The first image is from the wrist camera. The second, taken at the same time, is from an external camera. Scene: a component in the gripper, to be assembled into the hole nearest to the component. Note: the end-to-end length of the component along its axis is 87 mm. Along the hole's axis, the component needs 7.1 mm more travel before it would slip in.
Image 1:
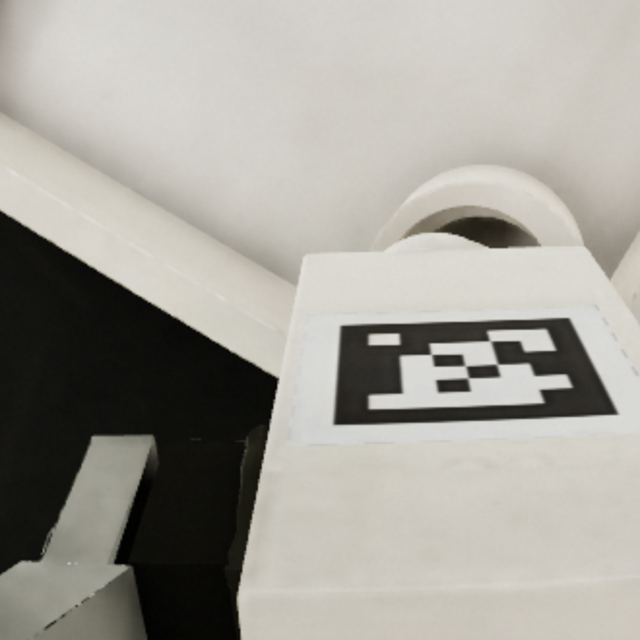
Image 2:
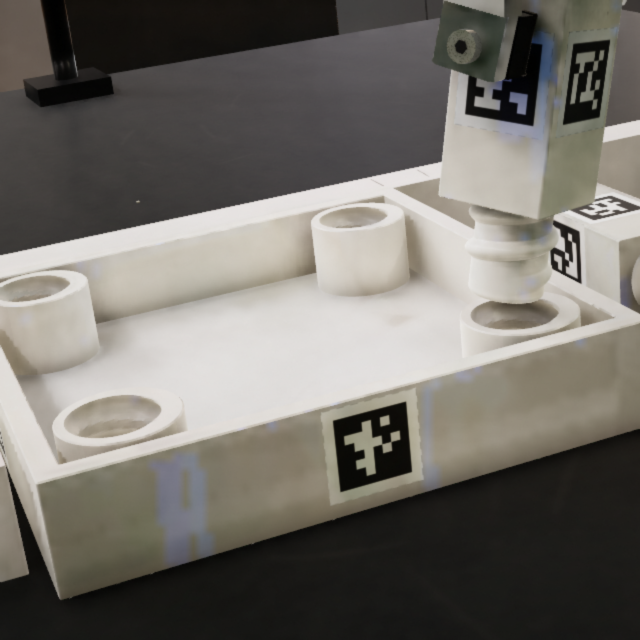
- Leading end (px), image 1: [433, 303]
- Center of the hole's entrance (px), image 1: [470, 291]
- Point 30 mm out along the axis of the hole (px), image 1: [455, 348]
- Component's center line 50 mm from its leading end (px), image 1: [466, 489]
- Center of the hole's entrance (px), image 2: [514, 312]
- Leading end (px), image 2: [505, 293]
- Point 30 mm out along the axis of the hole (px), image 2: [508, 206]
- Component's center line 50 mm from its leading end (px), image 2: [528, 106]
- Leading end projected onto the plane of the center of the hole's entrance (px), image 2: [506, 318]
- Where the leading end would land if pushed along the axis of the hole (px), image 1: [438, 292]
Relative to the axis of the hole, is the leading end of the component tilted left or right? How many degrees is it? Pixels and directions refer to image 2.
Left, 10 degrees
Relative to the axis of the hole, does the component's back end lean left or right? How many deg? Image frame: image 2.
Right, 10 degrees
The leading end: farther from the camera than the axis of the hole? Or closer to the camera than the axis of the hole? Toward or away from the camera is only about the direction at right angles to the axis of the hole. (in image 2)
Closer
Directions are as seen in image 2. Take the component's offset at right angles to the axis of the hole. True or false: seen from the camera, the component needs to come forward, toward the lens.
False
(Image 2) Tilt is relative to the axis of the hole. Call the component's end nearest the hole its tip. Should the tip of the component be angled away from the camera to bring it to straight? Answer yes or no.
yes
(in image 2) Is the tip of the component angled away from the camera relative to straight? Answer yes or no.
no
